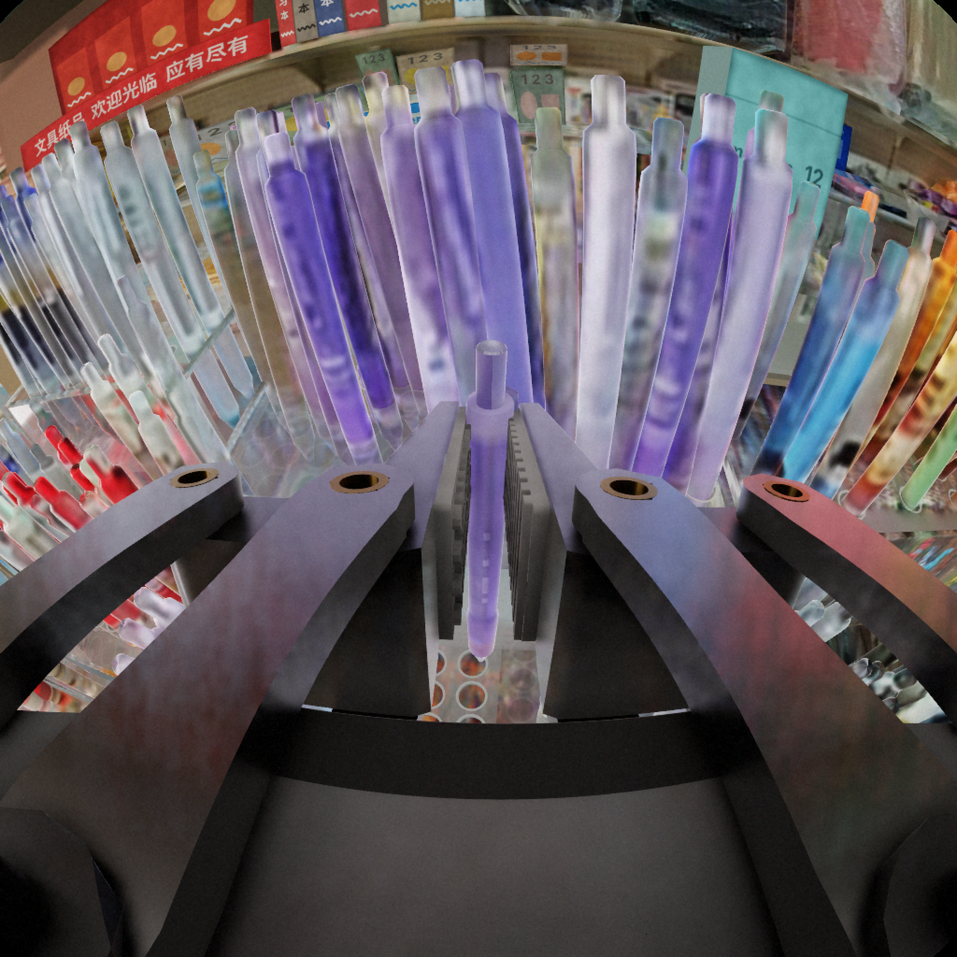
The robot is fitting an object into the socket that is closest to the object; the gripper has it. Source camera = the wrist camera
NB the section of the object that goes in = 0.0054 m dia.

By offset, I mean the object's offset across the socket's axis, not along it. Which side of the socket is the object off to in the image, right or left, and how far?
Right, 4 mm

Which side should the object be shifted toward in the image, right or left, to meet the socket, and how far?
Left, 4 mm

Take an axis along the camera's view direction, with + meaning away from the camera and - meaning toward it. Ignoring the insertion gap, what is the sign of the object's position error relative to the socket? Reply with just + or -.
-

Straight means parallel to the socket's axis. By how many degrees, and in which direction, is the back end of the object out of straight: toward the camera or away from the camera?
6.2°, away from the camera

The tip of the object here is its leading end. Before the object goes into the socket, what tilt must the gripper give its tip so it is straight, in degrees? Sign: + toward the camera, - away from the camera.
-6.2°

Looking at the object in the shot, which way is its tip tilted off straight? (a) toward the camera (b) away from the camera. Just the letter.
a

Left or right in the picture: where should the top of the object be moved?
Left

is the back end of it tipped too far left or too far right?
right

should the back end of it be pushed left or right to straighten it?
left
